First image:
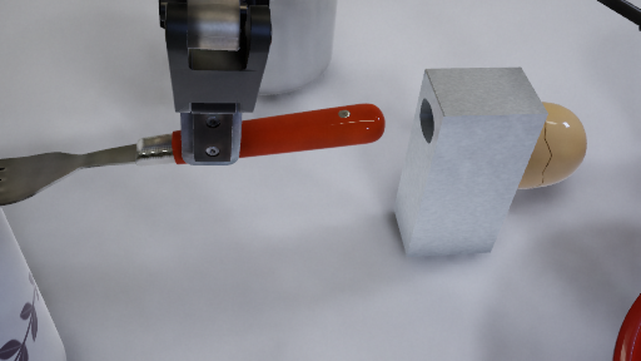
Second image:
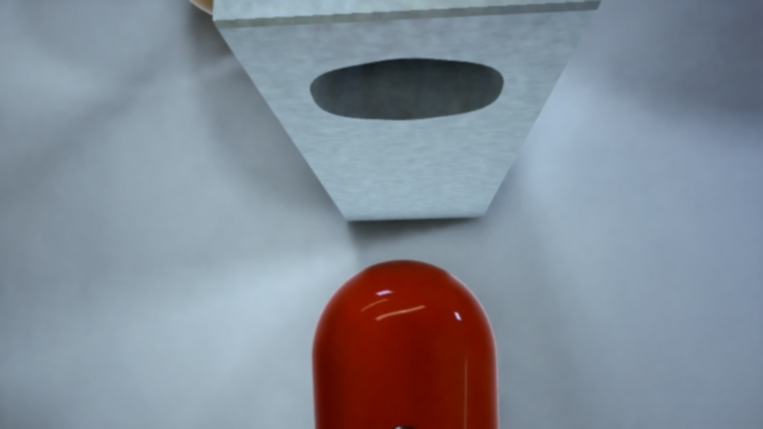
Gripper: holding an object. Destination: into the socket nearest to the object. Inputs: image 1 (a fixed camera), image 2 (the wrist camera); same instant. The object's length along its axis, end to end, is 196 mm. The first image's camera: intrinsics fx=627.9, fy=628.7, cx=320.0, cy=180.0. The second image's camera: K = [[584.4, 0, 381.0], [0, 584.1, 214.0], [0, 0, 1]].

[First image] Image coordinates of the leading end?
(384, 120)
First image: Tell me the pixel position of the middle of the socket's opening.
(426, 120)
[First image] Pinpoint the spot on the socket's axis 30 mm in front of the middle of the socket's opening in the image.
(355, 122)
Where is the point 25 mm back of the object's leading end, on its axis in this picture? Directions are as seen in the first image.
(324, 128)
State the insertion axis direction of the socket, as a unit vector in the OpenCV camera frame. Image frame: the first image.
[0.99, -0.04, 0.13]
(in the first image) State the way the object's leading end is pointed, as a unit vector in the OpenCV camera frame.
[0.99, -0.14, 0.05]
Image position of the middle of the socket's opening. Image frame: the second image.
(406, 93)
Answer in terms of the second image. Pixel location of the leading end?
(400, 259)
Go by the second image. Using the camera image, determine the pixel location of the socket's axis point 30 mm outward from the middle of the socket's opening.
(414, 391)
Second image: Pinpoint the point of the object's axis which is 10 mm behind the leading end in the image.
(403, 361)
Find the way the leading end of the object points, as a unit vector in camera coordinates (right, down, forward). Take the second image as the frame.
[-0.04, -1.00, 0.07]
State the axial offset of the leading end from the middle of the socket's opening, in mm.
17.4
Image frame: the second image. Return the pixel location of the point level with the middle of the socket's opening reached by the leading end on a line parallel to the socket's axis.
(396, 95)
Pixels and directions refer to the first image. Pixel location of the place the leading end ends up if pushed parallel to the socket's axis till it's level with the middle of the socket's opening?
(425, 119)
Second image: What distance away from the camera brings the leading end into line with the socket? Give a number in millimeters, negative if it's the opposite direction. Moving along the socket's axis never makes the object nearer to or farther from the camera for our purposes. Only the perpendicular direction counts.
-0.4
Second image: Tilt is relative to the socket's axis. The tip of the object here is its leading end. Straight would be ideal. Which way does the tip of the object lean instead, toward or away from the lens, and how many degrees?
Toward the lens, 7.4°
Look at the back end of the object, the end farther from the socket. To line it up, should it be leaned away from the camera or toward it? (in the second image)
Toward it
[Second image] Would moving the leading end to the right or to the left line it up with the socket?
right
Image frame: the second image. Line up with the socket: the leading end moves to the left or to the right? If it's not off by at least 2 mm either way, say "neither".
neither
